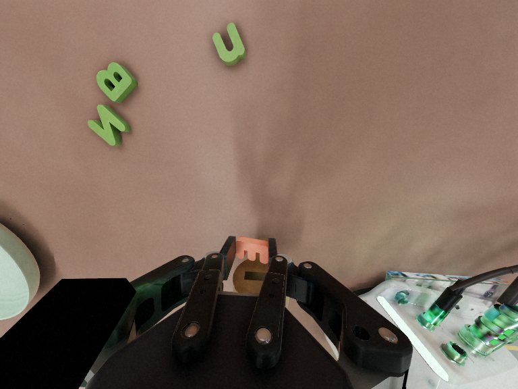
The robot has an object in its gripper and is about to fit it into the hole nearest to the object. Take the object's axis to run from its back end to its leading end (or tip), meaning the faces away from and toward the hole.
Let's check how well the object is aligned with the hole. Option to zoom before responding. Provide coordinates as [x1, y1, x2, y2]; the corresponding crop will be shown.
[200, 210, 300, 310]
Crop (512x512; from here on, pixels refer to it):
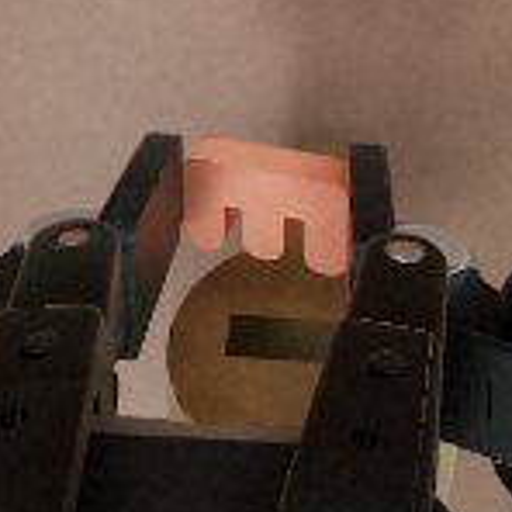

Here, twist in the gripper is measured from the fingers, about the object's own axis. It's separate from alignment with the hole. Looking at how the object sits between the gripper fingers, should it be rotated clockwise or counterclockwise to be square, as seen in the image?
Counterclockwise

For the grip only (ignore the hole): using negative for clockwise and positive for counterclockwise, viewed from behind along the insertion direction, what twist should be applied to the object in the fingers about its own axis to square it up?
11.7°

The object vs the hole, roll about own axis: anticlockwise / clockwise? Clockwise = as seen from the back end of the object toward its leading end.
Clockwise

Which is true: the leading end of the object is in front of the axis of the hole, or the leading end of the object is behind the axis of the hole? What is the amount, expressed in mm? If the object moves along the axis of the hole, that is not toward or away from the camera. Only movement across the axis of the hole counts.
8.8 mm behind
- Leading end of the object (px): (268, 248)
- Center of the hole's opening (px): (317, 340)
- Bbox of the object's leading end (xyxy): [187, 219, 348, 280]
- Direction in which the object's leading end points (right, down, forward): [-0.05, 0.94, 0.34]
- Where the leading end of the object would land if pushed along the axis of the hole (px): (265, 300)
